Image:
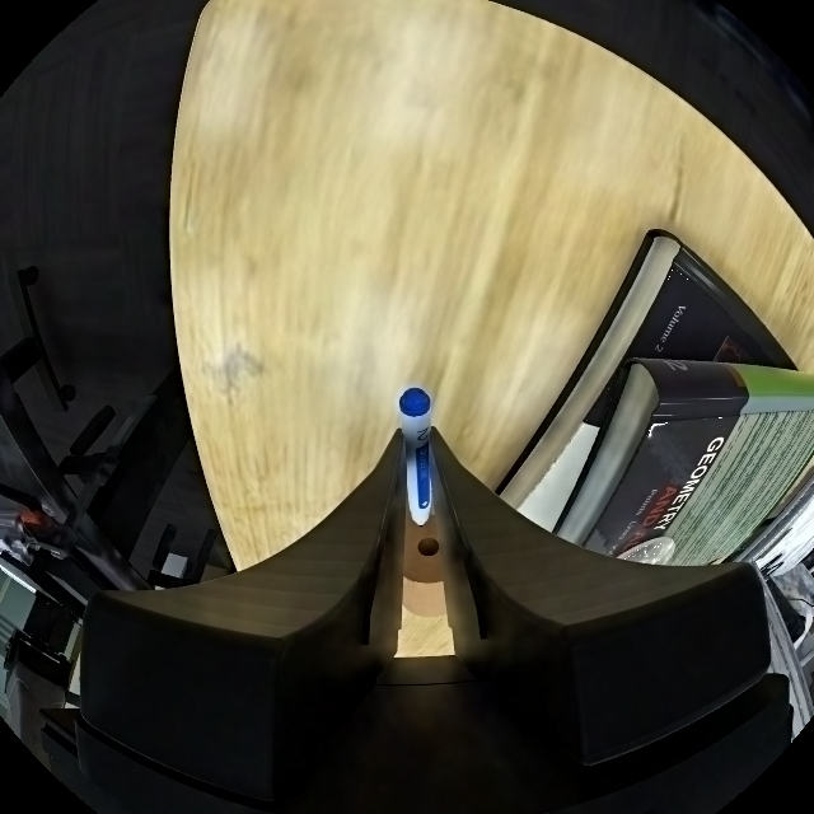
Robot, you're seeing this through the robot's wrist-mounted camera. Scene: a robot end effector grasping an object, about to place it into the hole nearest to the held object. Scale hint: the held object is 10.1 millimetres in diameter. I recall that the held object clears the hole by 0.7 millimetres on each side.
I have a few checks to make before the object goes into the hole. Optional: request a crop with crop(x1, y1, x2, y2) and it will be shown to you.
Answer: crop(360, 450, 490, 580)
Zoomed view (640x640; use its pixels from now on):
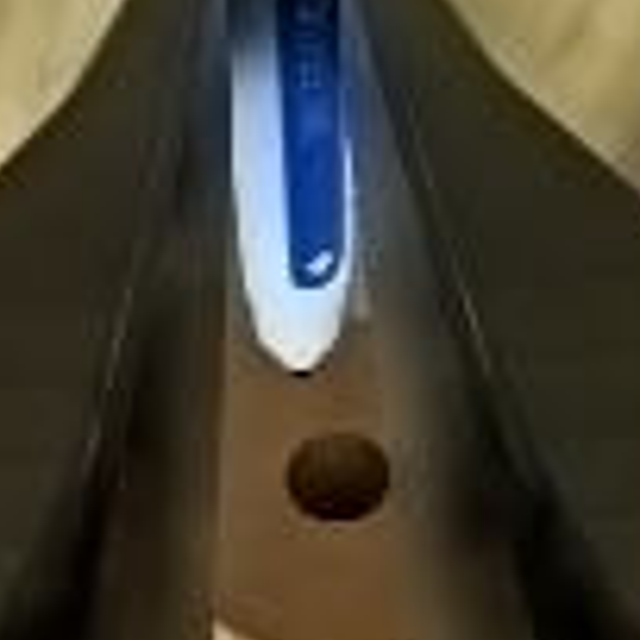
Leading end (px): [300, 372]
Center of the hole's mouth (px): [338, 476]
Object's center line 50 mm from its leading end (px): [289, 125]
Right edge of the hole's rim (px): [392, 472]
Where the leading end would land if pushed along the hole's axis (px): [303, 406]
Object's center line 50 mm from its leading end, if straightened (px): [276, 51]
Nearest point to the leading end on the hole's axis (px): [336, 444]

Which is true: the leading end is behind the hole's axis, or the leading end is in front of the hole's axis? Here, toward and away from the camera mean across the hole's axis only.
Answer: Behind

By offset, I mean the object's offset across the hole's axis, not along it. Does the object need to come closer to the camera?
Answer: Yes.

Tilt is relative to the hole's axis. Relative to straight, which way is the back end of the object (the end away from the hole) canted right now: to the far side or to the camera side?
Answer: Camera side
